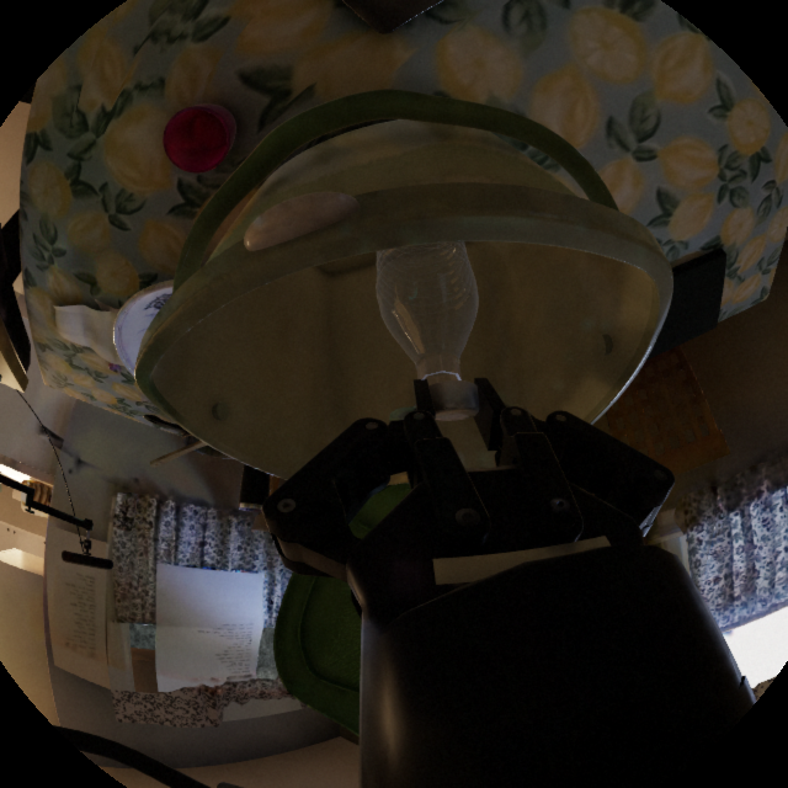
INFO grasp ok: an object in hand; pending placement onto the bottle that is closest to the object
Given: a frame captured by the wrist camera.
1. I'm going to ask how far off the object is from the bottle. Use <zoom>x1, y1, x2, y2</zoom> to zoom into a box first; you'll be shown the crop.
<zoom>400, 340, 530, 470</zoom>
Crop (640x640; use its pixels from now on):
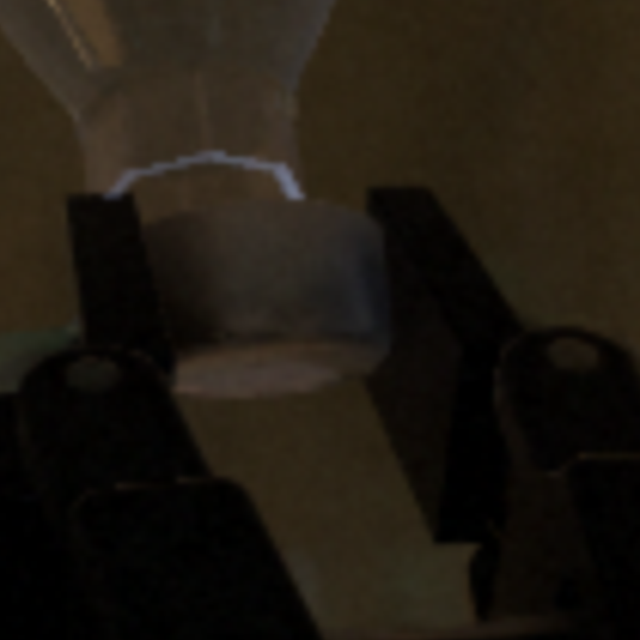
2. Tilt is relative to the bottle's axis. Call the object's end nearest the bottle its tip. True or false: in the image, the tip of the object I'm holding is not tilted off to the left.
True
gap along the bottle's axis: 3.6 mm
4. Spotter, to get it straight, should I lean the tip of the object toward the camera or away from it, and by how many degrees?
Away from the camera, 10°
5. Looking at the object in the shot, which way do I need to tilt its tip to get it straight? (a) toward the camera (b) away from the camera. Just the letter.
b
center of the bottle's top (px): [198, 209]
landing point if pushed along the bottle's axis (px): [247, 210]
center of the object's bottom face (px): [251, 240]
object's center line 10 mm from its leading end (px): [258, 331]
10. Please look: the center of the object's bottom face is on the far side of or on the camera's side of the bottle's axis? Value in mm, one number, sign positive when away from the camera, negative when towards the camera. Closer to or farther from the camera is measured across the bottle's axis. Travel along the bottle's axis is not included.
1.6
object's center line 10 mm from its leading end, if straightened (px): [263, 325]
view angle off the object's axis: 72°
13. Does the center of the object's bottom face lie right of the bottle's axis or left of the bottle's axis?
right
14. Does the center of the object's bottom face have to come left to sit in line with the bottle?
yes
